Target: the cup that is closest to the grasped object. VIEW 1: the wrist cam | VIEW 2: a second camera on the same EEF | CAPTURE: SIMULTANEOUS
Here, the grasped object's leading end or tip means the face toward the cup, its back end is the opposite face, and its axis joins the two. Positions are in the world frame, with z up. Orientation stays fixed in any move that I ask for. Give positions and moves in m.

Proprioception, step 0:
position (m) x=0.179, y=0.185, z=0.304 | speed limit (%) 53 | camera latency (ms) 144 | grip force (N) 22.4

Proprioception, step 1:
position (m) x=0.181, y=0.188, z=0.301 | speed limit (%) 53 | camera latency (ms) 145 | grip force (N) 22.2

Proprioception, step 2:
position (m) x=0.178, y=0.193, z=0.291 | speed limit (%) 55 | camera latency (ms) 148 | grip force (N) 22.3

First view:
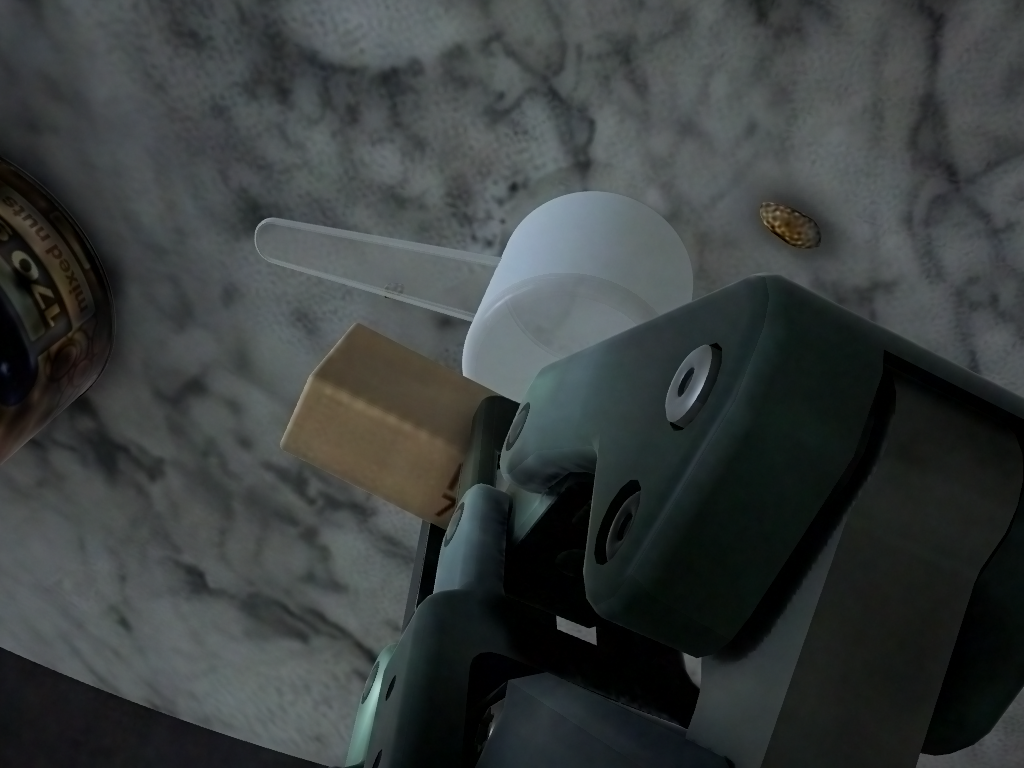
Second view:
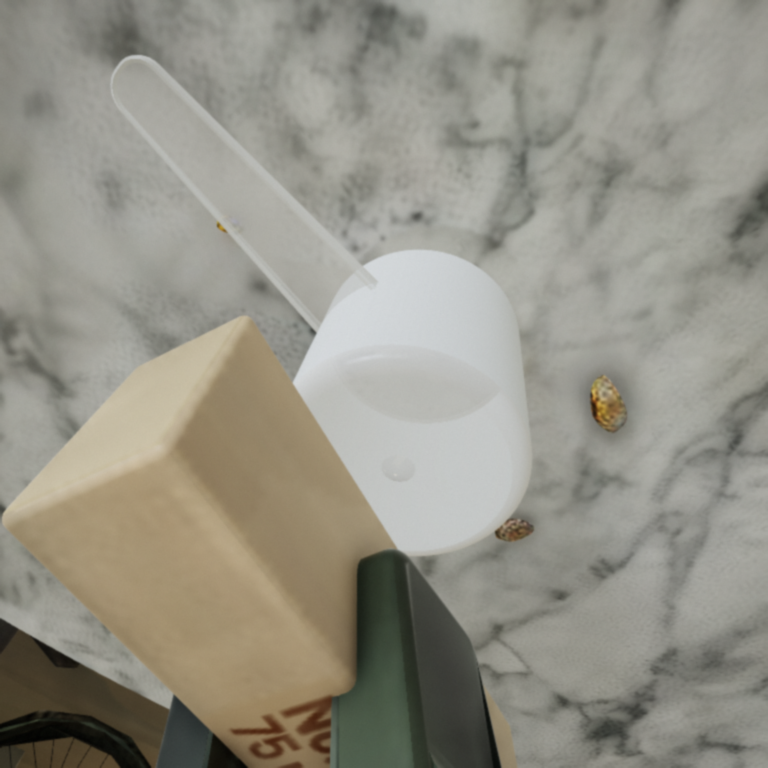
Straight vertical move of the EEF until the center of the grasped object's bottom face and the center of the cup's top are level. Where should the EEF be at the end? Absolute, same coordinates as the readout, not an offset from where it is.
x=0.178, y=0.193, z=0.266
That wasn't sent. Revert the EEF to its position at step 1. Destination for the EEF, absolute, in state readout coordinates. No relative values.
x=0.181, y=0.188, z=0.301
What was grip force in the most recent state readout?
22.3 N
